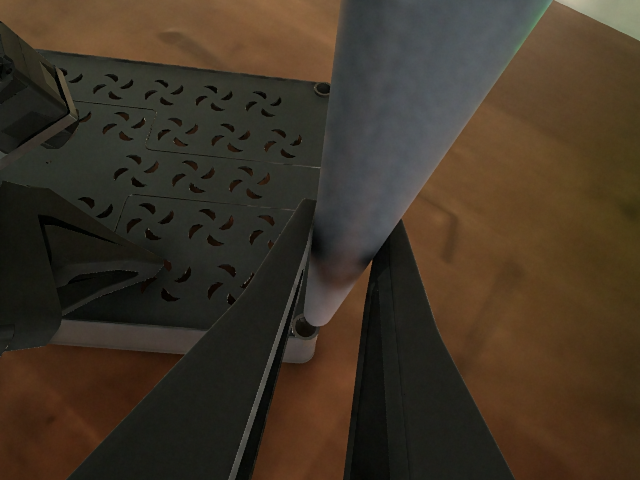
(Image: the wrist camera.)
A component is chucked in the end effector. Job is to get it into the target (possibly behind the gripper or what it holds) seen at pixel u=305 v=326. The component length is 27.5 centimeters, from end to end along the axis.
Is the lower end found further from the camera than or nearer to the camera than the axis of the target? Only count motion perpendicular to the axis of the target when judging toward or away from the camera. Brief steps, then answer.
Lower end at (316, 315), target at (305, 326)
Gap along the axis ≈ 3.9 mm
Pushed straight in, it lands at (315, 317)
Its miss has a component of 11.0 px further from the camera
Scale that way ≈ 1.63 px/mm
Offset = 11.0 / 1.63 = 6.7 mm
Answer: further
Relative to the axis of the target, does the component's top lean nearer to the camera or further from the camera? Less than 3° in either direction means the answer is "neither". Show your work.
Lower end at (316, 315)
50 mm back along its center line: (321, 302)
If it were straight, that would be at (325, 283)
The difference has a component of 18.2 px nearer to the camera
At about 1.96 px/mm, that's 18.2 / 1.96 = 9.3 mm
Its top leans asin(9.3 / 50) = 11° that way, so its lower end points further from the camera
Answer: nearer
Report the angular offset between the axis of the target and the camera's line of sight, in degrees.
16
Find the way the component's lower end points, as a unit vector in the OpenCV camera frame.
[-0.06, 0.31, 0.95]
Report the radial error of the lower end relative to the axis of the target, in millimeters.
8.1
